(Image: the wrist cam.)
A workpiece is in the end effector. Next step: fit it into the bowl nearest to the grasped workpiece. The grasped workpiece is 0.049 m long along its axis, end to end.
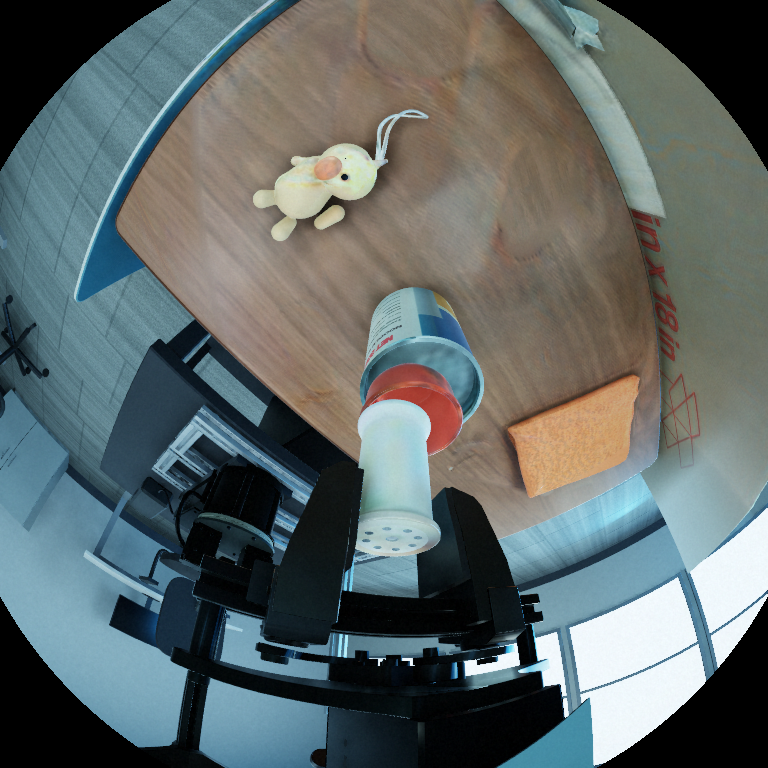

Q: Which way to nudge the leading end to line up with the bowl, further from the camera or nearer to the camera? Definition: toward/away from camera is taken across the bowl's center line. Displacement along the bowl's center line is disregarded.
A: further
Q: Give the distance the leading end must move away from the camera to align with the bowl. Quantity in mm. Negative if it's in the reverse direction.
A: 9.3
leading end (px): [394, 426]
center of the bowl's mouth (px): [411, 425]
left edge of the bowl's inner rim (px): [364, 427]
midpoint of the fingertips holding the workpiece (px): [392, 492]
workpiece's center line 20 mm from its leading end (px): [393, 466]
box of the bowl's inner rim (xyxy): [364, 388, 458, 456]
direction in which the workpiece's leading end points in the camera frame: [0.04, -0.60, 0.80]
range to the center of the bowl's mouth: 13.6 cm
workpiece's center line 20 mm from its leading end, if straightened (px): [394, 465]
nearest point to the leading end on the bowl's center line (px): [412, 442]
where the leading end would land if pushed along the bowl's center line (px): [394, 410]
